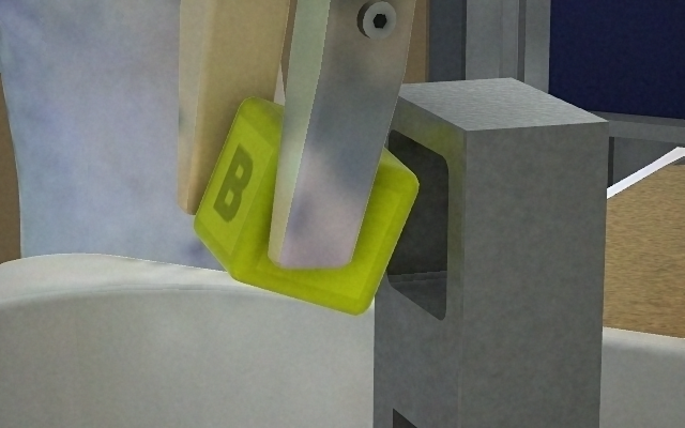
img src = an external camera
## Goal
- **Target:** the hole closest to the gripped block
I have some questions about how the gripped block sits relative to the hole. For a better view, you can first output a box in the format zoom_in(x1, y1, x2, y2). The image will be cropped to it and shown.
zoom_in(170, 30, 530, 390)
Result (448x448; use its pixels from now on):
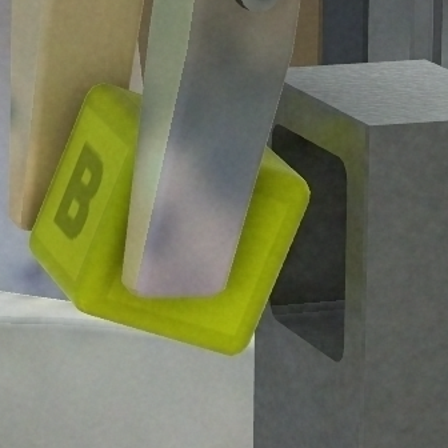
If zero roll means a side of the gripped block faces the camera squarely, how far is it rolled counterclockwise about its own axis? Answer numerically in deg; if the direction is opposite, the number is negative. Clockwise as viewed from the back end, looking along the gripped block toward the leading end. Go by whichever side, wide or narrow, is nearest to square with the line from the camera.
-13
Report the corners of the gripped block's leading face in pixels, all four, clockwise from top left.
(255, 132), (319, 190), (247, 361), (187, 296)
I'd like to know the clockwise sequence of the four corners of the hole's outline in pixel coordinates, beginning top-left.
(271, 120), (347, 161), (343, 367), (269, 315)
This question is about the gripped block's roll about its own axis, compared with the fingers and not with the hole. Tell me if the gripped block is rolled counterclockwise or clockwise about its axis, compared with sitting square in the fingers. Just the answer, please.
Clockwise
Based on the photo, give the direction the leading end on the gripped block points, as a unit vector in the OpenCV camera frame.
[0.87, 0.27, 0.42]
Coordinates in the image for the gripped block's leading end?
(251, 244)
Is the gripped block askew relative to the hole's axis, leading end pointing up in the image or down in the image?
Down
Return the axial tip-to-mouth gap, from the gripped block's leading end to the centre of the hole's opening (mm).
10.6 mm
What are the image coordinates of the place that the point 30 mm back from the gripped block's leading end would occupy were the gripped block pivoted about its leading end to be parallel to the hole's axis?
(90, 257)
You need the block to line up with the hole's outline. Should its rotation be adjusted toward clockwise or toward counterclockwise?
It should be adjusted toward counterclockwise.
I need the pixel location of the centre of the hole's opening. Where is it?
(307, 241)
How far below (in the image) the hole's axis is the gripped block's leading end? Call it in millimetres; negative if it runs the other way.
-0.1
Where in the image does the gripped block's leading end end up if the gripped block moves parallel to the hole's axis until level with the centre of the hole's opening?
(306, 240)
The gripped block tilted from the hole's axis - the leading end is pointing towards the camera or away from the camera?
Away
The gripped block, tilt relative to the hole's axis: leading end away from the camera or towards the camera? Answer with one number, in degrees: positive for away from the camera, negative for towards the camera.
7
